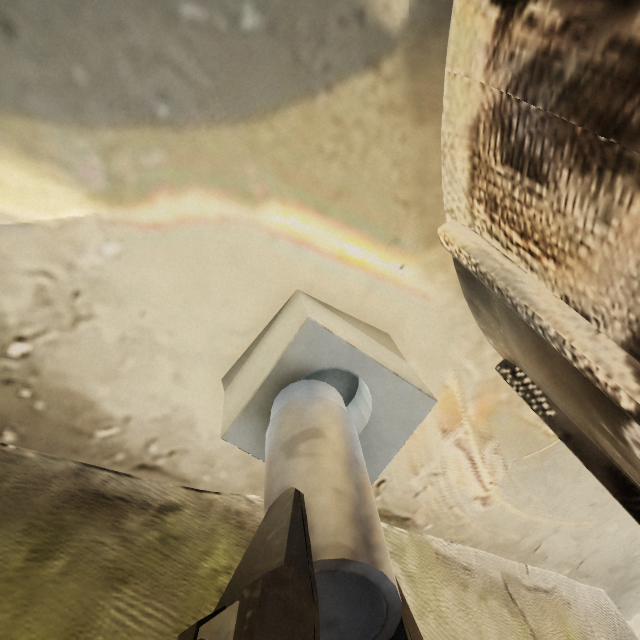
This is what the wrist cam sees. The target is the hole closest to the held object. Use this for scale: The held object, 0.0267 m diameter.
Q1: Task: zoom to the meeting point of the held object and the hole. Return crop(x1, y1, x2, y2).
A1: crop(90, 250, 480, 640)
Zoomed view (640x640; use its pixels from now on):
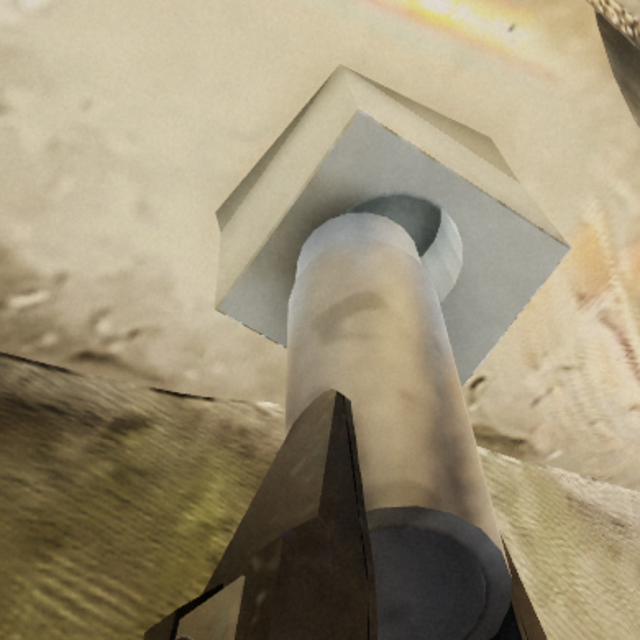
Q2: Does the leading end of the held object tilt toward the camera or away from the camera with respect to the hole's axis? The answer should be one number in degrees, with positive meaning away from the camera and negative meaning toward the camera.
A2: -2
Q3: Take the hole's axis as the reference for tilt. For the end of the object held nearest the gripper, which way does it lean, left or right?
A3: left
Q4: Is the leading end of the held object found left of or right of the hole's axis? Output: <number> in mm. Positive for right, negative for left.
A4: -6.9
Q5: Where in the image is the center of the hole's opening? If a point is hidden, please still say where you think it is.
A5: [392, 259]
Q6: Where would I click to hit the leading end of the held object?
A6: [358, 267]
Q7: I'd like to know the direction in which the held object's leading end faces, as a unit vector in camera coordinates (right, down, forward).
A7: [-0.07, -0.33, 0.94]
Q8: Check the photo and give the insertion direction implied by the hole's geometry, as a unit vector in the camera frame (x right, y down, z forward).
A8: [-0.13, -0.28, 0.95]
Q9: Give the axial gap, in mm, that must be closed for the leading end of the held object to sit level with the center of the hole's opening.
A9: 2.8 mm
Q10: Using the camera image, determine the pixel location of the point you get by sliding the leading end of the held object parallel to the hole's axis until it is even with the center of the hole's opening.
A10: [357, 261]
